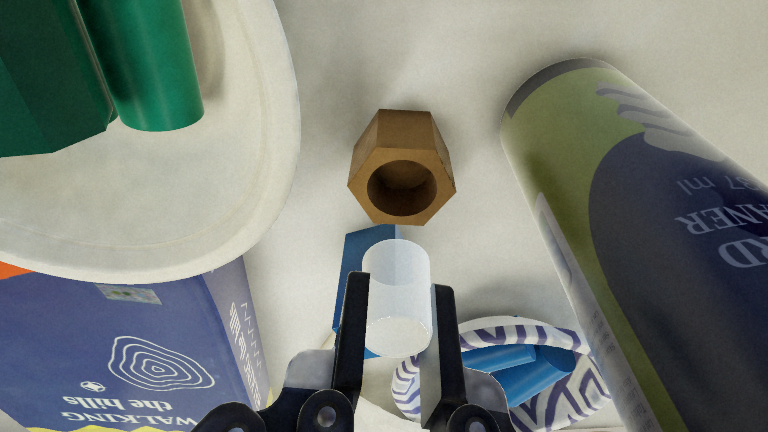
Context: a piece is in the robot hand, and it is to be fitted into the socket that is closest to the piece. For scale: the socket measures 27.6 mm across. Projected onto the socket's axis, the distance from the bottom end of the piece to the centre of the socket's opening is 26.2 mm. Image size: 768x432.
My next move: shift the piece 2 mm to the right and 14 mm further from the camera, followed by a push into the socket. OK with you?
No. That move goes the wrong way. Tilt the piece's rear end 4° further from the camera, pivoting on its leading end. Shift the piece 2 mm to the right and 14 mm nearer to the camera. Then push it straight in.
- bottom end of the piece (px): (395, 264)
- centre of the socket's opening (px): (401, 189)
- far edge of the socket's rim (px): (401, 216)
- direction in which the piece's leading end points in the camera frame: [0.02, -0.60, 0.80]
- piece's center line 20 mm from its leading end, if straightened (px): (395, 310)
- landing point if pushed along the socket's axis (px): (396, 217)
